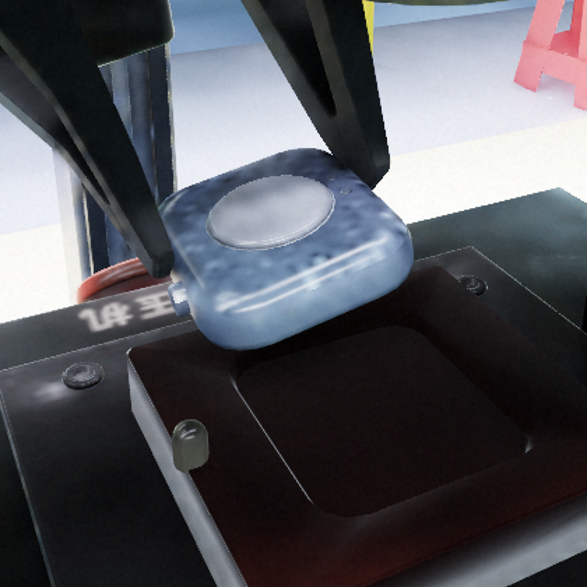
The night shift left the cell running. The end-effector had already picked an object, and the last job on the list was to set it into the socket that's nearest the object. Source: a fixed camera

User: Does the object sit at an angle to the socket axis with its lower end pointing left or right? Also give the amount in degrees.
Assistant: right, 10°
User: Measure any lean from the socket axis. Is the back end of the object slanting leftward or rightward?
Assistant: It slants leftward.
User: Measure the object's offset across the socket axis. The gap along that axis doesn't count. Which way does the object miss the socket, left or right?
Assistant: left
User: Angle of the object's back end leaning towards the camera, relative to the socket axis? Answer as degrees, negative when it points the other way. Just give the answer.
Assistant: 6
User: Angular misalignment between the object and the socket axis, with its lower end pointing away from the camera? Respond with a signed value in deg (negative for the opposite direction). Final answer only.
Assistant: 6
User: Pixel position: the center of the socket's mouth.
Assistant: x=376, y=397
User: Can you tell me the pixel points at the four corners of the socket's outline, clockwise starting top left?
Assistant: x=215, y=358, x=410, y=302, x=557, y=440, x=328, y=529
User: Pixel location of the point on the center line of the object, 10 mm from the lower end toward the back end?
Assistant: x=270, y=212
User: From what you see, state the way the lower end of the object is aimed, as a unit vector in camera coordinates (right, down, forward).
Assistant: [0.17, 0.86, 0.48]
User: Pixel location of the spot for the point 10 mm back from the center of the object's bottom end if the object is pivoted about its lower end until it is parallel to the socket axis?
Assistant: x=280, y=209
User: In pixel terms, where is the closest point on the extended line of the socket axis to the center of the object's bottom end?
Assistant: x=381, y=254
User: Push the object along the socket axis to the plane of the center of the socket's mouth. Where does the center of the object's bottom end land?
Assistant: x=283, y=401
